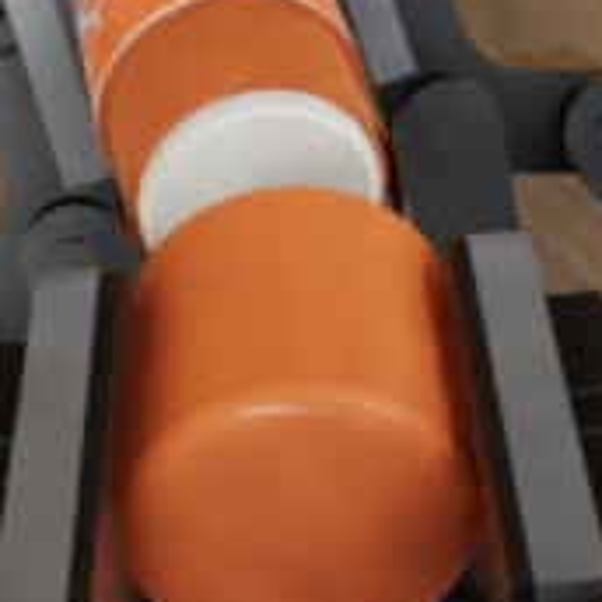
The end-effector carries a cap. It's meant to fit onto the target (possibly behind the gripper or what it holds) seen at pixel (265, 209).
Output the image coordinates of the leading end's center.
[292, 314]

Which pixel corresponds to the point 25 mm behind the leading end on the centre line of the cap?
[301, 540]

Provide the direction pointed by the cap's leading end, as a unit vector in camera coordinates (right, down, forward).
[-0.06, -0.48, 0.87]

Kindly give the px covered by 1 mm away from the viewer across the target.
8.5

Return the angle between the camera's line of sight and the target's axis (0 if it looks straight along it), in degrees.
38°

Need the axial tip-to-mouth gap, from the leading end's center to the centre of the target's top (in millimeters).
15 mm

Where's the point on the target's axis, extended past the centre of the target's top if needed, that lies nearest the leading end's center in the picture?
[301, 316]

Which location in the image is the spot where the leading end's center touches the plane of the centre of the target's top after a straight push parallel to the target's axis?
[257, 206]

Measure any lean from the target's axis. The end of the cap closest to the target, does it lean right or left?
It leans right.

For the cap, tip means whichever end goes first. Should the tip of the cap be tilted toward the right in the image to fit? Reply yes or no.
no

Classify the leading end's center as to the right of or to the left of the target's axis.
left
